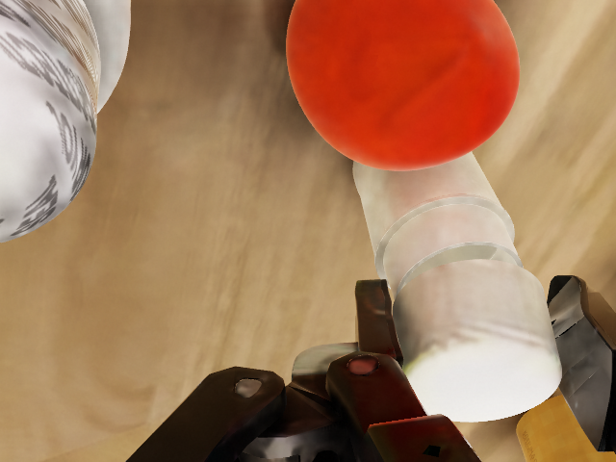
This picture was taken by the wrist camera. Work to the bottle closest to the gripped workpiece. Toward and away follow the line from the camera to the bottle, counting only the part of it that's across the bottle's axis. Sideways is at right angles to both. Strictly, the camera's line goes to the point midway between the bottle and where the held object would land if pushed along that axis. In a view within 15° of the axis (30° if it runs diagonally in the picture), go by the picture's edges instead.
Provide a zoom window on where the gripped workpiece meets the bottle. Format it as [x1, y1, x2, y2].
[336, 180, 616, 460]
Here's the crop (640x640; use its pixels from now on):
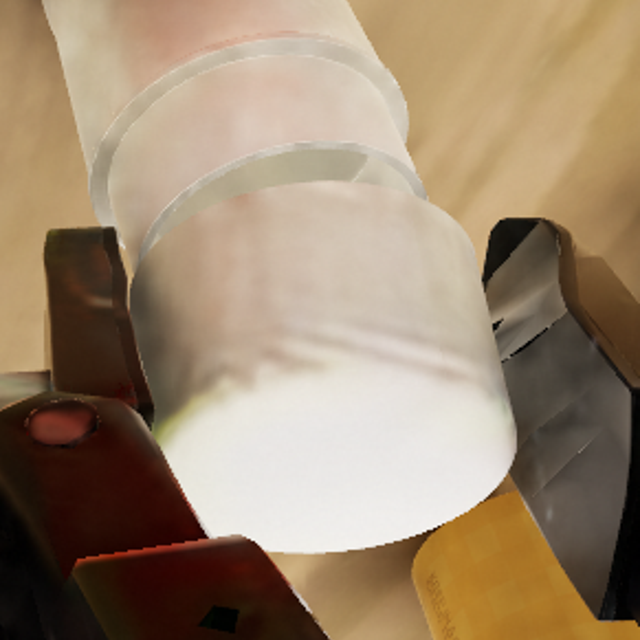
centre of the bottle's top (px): [282, 250]
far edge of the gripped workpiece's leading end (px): [333, 377]
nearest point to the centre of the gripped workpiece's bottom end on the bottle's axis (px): [298, 291]
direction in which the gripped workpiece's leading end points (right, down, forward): [0.00, -0.75, 0.66]
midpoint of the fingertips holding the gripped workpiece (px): [288, 303]

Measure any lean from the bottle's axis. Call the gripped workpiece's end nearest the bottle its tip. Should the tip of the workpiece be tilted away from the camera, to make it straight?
Yes

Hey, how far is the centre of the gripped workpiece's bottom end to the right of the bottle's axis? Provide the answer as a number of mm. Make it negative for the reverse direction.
0
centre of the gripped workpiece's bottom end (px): [300, 289]
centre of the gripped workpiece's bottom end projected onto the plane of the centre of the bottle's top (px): [284, 247]
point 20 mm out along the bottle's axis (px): [344, 416]

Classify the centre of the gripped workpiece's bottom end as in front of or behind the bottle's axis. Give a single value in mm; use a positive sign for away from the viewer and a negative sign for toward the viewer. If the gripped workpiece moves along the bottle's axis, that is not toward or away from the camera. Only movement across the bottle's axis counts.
0
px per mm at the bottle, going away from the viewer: 6.4

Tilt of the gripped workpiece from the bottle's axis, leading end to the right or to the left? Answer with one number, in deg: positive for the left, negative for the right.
-9

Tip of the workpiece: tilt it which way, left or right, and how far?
9° to the left
